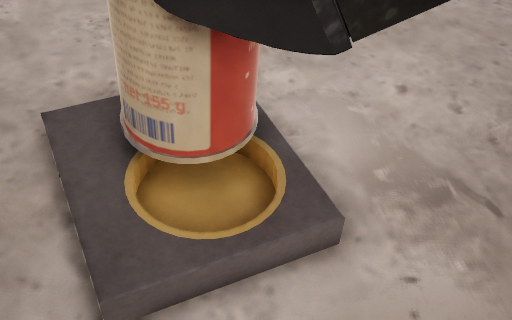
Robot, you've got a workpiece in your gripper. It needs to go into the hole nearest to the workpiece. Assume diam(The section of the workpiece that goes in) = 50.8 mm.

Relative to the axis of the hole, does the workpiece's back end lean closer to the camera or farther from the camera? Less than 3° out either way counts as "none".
none
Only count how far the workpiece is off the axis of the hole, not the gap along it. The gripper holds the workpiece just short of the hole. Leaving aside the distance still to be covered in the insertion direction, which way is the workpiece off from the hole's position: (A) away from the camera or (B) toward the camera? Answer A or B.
A
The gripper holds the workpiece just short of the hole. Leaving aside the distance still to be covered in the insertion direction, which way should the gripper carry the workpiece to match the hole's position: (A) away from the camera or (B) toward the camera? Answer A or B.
B
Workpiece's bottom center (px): (189, 117)
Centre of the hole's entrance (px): (206, 175)
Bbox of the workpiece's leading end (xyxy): [120, 77, 257, 164]
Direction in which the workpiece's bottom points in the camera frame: [-0.06, 0.72, 0.69]
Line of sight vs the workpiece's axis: 50°
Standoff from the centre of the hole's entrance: 7.8 mm
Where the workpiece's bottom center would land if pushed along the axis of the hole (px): (190, 133)
